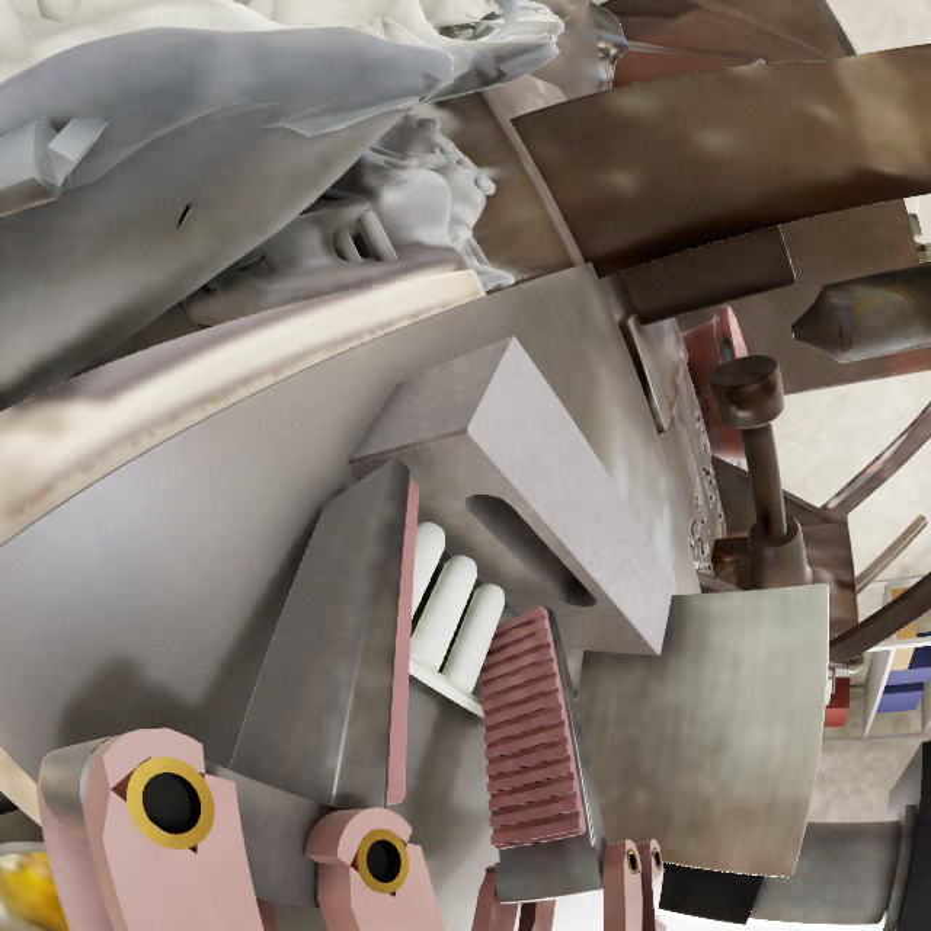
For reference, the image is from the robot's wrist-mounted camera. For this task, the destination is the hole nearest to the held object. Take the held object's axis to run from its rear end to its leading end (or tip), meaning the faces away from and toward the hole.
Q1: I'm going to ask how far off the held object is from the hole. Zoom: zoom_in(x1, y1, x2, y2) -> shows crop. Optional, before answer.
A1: zoom_in(210, 320, 700, 810)
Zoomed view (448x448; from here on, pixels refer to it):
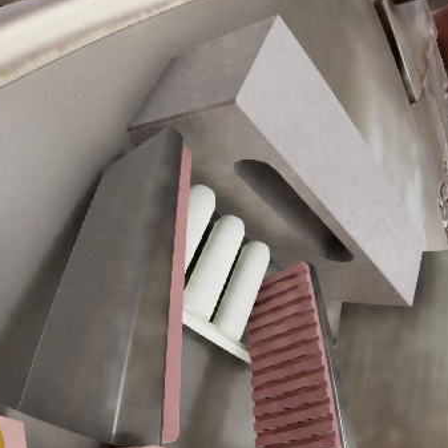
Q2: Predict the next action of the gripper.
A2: Swing the held object's rear end 6° further from the camera, pivoting on its leading end. Shift the held object 20.8 mm to the right and 6.0 mm nearer to the camera. Then push it straight in.
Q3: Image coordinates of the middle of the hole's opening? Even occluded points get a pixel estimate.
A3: (301, 219)
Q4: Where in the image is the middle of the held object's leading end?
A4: (218, 206)
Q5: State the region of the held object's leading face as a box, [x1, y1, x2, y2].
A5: [152, 145, 275, 252]
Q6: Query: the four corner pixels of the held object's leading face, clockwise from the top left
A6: (152, 151), (171, 145), (275, 252), (255, 252)
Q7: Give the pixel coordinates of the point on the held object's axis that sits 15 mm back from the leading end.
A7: (197, 255)
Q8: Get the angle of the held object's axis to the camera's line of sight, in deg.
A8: 62
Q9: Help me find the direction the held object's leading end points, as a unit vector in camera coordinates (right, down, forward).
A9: [0.34, -0.70, 0.62]
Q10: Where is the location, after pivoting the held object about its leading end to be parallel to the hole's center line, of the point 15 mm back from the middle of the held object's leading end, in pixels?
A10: (196, 256)
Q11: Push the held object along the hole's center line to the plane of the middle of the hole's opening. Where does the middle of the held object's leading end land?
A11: (222, 199)
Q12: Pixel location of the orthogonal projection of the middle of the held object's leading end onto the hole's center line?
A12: (298, 227)
